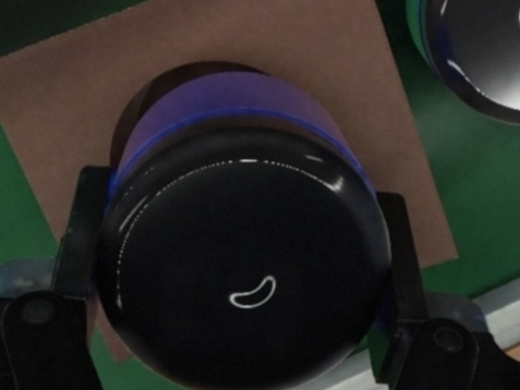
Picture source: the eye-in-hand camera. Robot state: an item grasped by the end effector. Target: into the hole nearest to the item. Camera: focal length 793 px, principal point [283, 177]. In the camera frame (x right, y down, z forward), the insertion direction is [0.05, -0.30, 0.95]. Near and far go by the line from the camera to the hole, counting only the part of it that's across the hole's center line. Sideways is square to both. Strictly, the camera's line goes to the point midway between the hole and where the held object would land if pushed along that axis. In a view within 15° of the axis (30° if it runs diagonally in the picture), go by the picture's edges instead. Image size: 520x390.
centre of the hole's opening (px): [217, 169]
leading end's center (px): [237, 185]
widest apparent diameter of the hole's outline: 220 px
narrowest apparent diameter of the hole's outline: 206 px
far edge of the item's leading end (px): [197, 283]
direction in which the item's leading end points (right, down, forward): [-0.09, -0.33, 0.94]

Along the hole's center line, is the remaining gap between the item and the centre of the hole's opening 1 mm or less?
no
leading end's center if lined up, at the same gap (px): [209, 187]
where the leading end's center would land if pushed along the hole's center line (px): [243, 168]

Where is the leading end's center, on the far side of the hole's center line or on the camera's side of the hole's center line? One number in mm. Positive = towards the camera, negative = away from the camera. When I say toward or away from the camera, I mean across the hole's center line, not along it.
3

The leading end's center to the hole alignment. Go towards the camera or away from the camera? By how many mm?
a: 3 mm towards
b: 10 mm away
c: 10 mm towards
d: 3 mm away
d

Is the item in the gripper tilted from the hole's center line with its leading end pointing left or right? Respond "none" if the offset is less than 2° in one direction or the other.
left

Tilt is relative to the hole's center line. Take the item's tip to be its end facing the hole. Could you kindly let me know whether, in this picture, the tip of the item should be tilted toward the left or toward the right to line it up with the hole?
The tip should be tilted toward the right.
